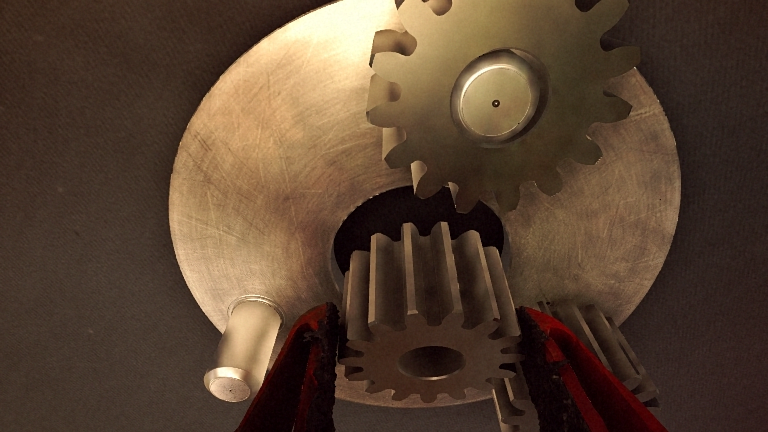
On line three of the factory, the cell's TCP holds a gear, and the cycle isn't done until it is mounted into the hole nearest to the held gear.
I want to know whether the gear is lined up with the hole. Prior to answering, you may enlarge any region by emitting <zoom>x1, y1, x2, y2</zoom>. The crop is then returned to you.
<zoom>200, 72, 560, 432</zoom>
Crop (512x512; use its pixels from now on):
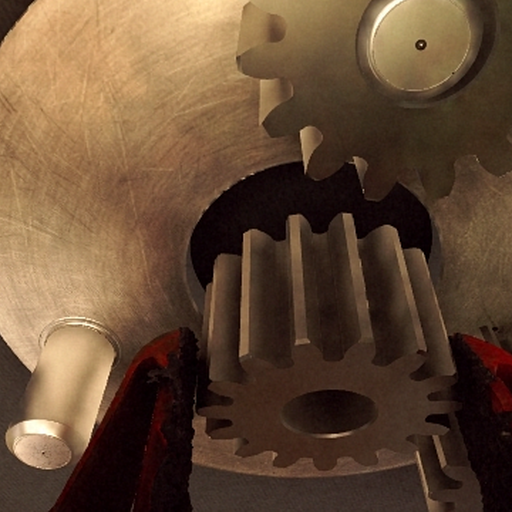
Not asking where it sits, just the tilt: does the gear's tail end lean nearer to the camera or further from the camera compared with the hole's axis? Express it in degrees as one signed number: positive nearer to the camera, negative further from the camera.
-10
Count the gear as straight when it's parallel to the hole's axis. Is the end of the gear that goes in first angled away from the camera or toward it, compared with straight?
toward
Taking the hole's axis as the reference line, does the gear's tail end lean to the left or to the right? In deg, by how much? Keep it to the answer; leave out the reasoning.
1° left
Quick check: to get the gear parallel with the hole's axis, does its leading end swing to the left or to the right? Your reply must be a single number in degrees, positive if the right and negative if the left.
-1
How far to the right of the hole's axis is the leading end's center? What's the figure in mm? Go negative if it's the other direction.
0.5
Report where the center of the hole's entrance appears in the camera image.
(312, 274)
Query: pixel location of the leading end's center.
(317, 291)
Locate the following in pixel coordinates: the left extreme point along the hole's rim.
(187, 287)
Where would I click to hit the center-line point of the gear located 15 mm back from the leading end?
(323, 359)
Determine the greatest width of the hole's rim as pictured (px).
257
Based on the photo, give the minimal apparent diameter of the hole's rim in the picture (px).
200
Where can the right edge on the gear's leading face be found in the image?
(429, 281)
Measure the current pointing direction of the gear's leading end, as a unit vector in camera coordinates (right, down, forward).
[0.00, -0.68, 0.74]
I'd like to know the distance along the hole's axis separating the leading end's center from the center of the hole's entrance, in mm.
4.6
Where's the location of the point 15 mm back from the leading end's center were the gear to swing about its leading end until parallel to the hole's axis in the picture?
(324, 349)
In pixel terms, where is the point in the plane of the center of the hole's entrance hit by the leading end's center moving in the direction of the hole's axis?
(315, 275)
